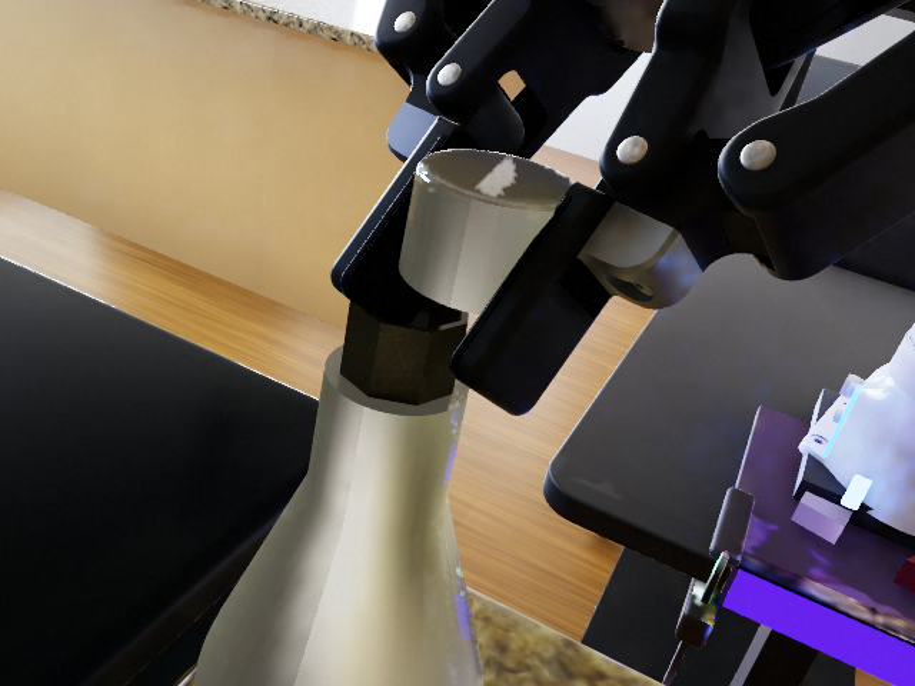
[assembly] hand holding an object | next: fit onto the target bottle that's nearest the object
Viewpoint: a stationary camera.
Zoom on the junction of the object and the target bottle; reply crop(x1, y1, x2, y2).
crop(290, 90, 760, 560)
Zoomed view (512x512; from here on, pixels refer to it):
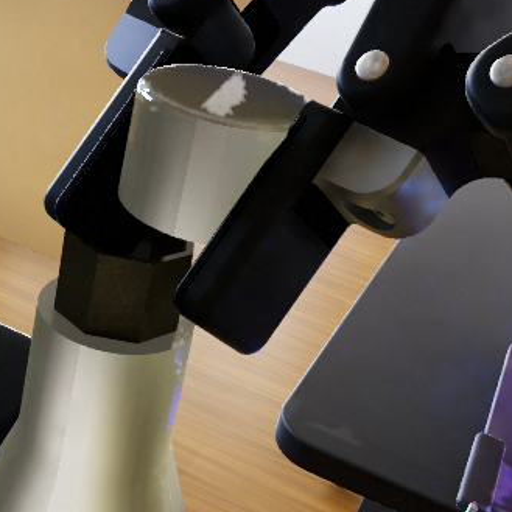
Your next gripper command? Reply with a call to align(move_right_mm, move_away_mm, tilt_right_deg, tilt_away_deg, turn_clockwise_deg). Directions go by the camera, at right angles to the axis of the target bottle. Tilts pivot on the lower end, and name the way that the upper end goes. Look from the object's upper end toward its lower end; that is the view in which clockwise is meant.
align(-12.3, 9.0, 0, 1, 0)
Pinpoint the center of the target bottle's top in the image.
(131, 230)
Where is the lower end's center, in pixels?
(207, 204)
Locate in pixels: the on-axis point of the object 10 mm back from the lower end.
(219, 149)
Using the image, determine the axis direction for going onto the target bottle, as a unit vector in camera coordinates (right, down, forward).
[-0.19, 0.86, 0.47]
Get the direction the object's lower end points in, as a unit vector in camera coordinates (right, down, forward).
[-0.18, 0.86, 0.48]
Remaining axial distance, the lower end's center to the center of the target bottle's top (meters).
0.0120 m
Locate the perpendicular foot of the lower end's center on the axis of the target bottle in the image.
(142, 170)
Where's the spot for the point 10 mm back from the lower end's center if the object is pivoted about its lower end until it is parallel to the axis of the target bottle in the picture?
(220, 149)
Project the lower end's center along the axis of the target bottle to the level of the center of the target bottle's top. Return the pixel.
(194, 265)
